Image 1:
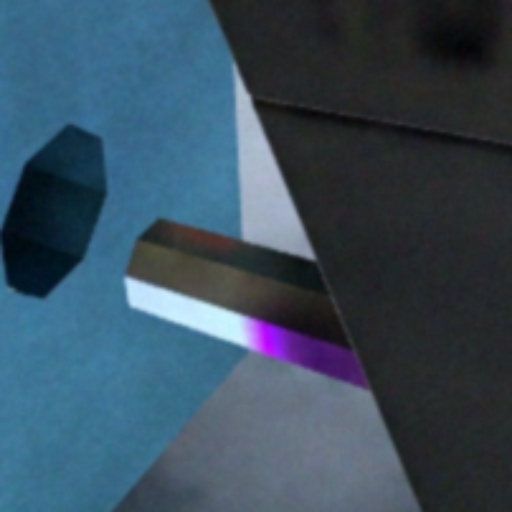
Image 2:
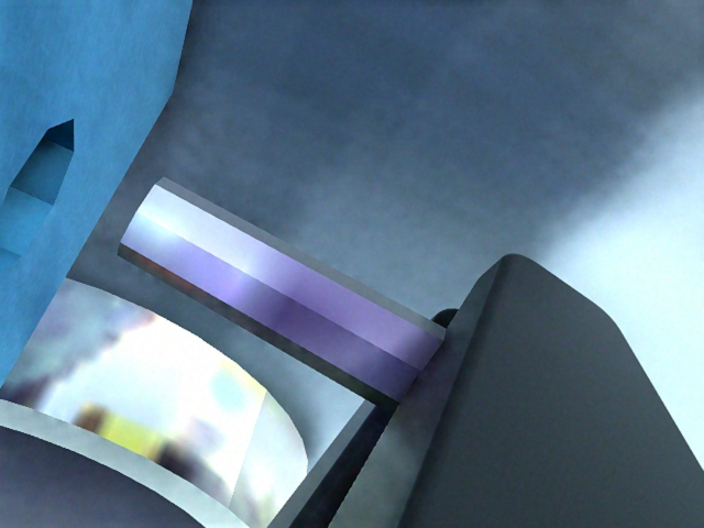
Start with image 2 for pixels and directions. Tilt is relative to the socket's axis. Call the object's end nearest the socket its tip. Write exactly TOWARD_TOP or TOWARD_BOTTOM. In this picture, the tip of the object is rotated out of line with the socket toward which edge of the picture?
TOWARD_TOP
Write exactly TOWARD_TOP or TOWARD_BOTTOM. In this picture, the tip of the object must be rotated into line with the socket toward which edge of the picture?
TOWARD_BOTTOM
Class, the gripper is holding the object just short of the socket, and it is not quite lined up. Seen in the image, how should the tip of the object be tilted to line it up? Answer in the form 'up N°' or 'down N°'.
down 5°
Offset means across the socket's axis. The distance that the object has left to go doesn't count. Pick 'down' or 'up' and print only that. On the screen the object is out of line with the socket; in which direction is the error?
up
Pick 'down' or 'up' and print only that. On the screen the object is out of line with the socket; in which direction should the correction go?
down
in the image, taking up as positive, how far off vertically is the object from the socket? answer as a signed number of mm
+1.8 mm
